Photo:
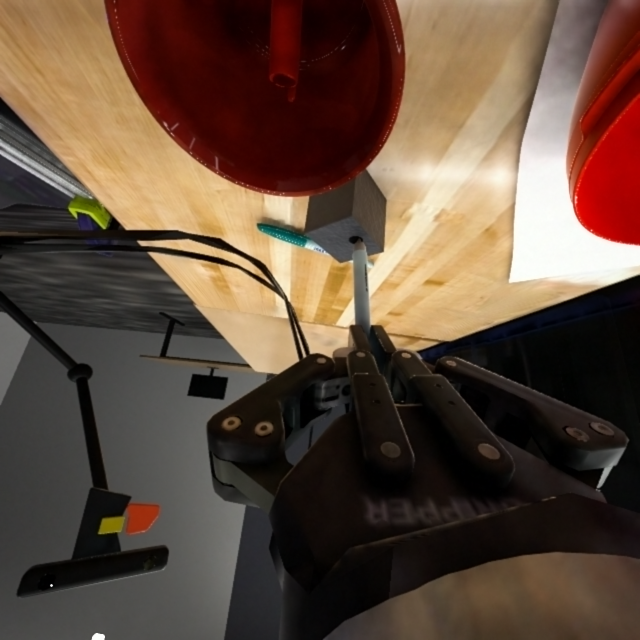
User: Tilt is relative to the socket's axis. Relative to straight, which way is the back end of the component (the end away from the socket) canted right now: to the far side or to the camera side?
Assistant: Camera side
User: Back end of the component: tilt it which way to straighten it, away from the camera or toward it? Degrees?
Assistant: Away from the camera, 8°
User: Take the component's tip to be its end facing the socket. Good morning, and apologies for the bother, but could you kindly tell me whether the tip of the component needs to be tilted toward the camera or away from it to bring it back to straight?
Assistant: Toward
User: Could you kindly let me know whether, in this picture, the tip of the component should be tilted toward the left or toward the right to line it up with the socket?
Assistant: The tip should be tilted toward the right.
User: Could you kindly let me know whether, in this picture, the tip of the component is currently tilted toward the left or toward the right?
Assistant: The tip is tilted toward the left.
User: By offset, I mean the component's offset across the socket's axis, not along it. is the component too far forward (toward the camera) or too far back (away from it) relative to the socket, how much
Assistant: too far forward, 4.5 mm
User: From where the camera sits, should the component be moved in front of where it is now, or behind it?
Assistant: behind
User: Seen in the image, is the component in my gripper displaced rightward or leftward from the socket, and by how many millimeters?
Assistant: Rightward, 2.4 mm
